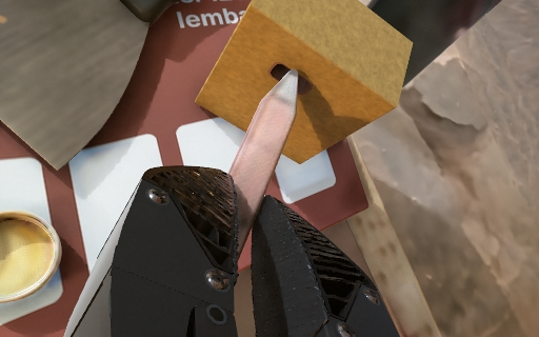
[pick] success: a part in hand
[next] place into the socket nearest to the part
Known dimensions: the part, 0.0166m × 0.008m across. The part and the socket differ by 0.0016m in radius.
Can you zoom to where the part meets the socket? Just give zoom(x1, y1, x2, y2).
zoom(210, 0, 410, 200)
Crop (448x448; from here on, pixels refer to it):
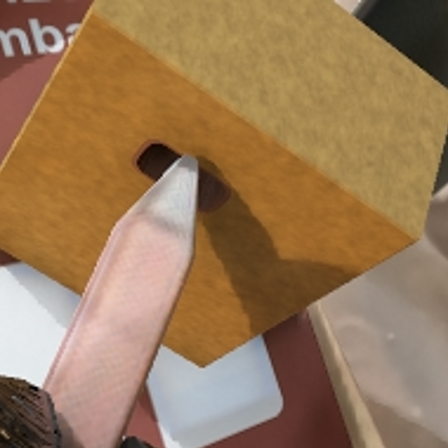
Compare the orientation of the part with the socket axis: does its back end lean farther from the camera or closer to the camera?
farther
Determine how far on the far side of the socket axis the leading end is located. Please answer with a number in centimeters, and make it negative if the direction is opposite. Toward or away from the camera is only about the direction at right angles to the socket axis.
-1.1
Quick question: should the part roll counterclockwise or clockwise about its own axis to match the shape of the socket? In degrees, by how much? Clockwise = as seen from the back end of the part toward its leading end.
8 degrees clockwise
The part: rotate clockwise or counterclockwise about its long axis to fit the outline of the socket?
clockwise
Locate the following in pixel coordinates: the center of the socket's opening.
(181, 177)
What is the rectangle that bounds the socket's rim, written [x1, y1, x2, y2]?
[137, 143, 225, 209]
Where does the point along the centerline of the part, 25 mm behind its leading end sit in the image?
(147, 259)
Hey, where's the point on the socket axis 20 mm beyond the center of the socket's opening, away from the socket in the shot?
(150, 247)
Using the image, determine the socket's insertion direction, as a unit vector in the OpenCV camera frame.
[0.34, -0.83, 0.45]
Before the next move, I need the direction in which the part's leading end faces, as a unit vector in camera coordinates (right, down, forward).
[0.36, -0.87, 0.35]
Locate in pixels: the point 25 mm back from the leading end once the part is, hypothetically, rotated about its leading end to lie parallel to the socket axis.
(149, 252)
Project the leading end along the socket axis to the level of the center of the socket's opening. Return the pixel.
(196, 145)
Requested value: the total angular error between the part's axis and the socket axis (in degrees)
6
